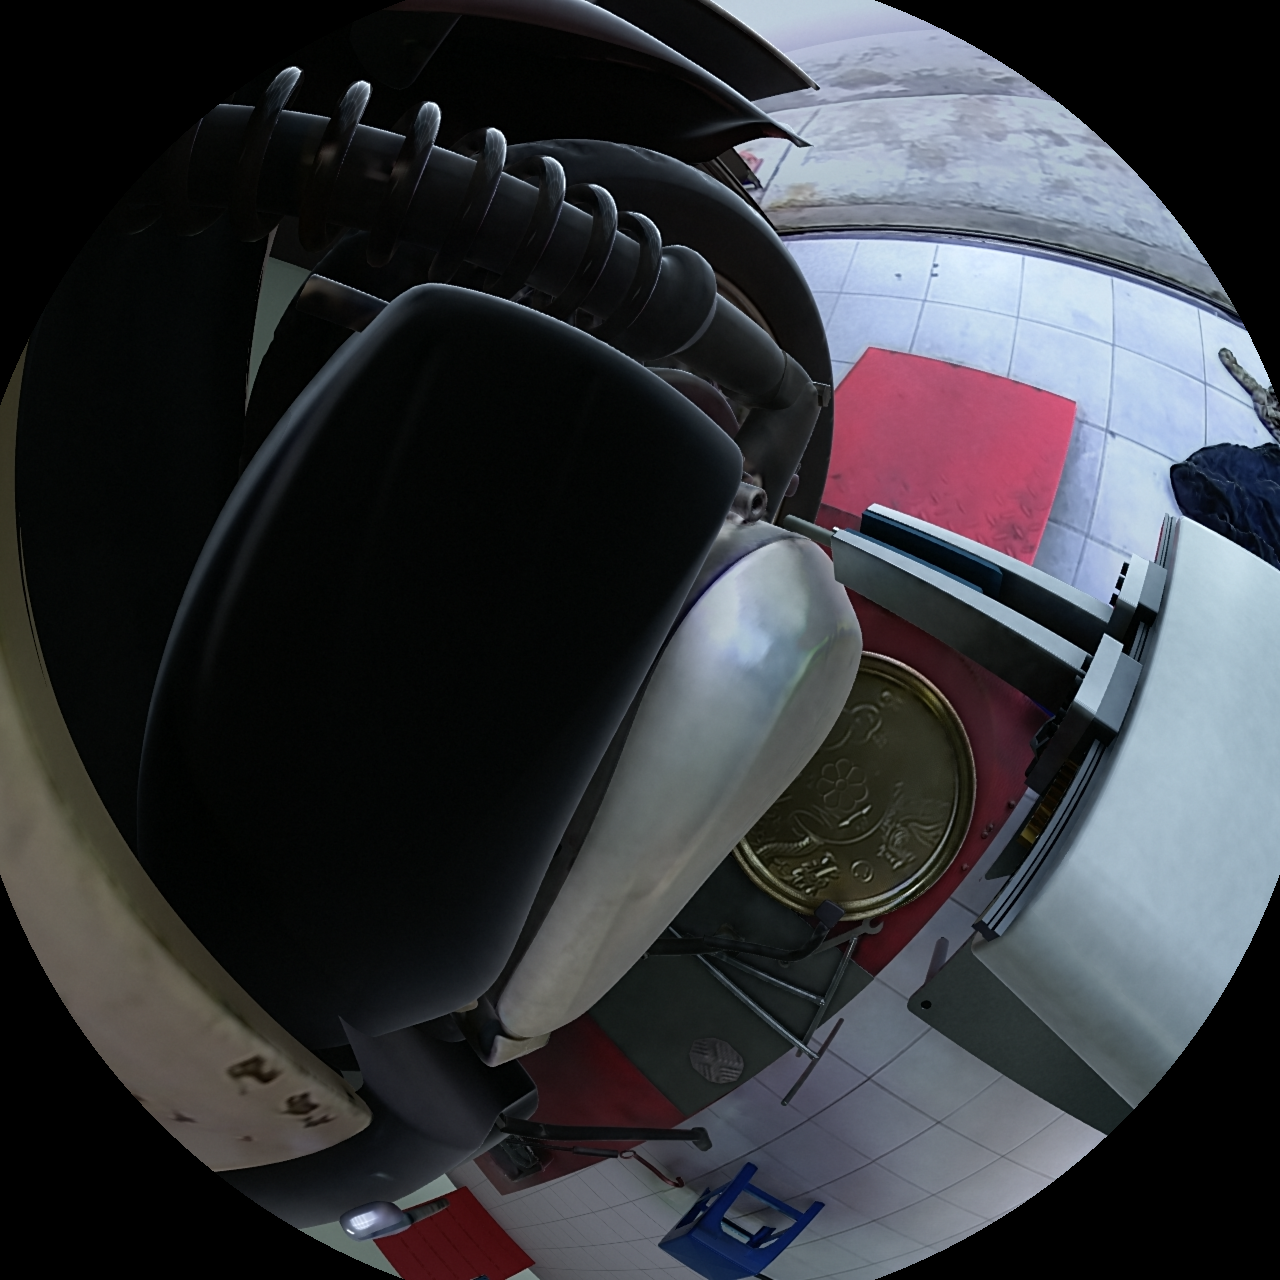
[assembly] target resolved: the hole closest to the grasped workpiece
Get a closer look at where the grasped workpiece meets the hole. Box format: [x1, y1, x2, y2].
[740, 480, 860, 600]
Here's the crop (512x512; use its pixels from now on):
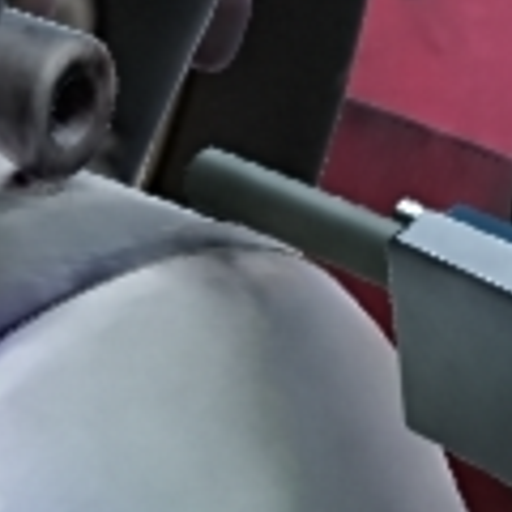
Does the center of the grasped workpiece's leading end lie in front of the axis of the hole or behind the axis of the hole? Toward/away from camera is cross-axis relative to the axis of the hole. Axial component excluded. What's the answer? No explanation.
behind
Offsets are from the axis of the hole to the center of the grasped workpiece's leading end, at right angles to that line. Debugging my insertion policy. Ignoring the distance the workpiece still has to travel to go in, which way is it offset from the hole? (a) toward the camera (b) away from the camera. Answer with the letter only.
b
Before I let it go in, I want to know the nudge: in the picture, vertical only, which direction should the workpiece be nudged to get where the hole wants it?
Up
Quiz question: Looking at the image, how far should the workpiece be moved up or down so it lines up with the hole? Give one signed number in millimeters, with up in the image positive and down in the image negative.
+1 mm
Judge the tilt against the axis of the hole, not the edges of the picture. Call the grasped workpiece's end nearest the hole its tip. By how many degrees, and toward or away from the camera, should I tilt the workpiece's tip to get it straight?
11 degrees, toward the camera.
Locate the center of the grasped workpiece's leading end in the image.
(202, 176)
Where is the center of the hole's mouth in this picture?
(74, 111)
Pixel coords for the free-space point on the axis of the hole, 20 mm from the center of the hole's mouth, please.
(246, 177)
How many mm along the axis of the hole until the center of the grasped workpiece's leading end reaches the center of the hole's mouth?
11 mm
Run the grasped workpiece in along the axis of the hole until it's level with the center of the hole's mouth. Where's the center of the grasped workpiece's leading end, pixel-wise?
(112, 141)
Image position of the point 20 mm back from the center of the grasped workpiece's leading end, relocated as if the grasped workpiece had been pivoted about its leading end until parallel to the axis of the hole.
(378, 247)
